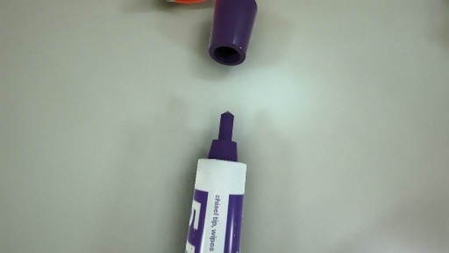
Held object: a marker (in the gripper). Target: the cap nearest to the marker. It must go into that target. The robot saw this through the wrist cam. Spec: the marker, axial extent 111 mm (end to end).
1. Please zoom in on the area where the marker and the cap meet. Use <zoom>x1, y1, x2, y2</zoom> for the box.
<zoom>150, 0, 360, 210</zoom>
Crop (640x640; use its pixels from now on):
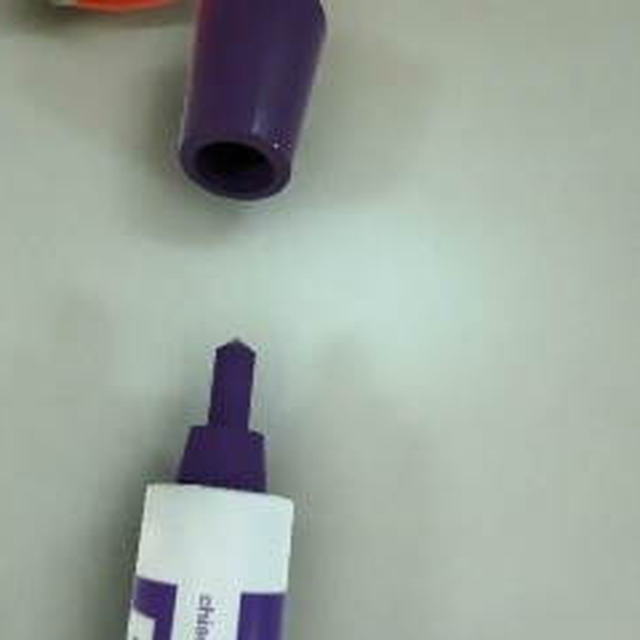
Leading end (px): (237, 336)
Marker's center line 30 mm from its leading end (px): (209, 592)

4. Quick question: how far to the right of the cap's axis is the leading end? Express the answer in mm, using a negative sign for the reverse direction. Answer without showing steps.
4.4

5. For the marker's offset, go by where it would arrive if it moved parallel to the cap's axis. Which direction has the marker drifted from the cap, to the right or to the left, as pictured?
It has drifted to the right.
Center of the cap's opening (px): (234, 169)
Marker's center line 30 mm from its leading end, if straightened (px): (192, 589)

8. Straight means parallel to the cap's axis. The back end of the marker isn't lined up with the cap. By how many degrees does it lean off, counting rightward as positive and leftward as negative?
+4°

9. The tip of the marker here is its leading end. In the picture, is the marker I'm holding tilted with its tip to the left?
Yes

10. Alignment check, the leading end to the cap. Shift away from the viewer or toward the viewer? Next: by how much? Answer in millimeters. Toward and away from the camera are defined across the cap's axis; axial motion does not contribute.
Away, 1.2 mm
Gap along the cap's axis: 23.6 mm
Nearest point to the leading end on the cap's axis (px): (202, 333)
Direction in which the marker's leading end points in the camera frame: [0.11, -0.97, 0.24]
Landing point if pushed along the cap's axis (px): (267, 170)
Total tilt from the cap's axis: 4 deg
